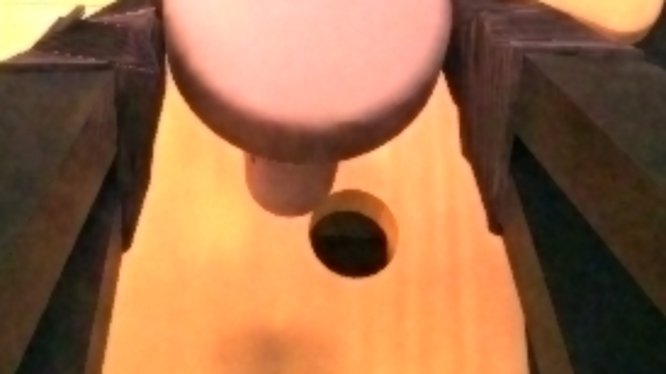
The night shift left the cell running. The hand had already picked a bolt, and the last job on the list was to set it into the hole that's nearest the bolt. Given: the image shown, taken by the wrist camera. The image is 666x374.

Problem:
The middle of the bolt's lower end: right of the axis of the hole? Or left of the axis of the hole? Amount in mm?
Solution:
Left, 12.5 mm

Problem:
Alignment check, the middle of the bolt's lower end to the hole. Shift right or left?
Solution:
Right

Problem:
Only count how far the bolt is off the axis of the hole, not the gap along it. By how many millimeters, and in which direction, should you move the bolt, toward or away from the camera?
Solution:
6.1 mm away from the camera
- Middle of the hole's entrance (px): (354, 232)
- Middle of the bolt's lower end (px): (289, 175)
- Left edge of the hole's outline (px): (309, 221)
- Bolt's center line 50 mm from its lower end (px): (305, 18)
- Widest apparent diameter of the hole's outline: 92 px
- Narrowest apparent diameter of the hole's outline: 86 px
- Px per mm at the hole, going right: 5.6
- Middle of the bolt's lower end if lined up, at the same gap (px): (376, 157)
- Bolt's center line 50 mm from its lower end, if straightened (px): (310, 23)
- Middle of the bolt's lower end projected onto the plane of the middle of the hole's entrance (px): (279, 248)
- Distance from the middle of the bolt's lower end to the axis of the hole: 13.9 mm
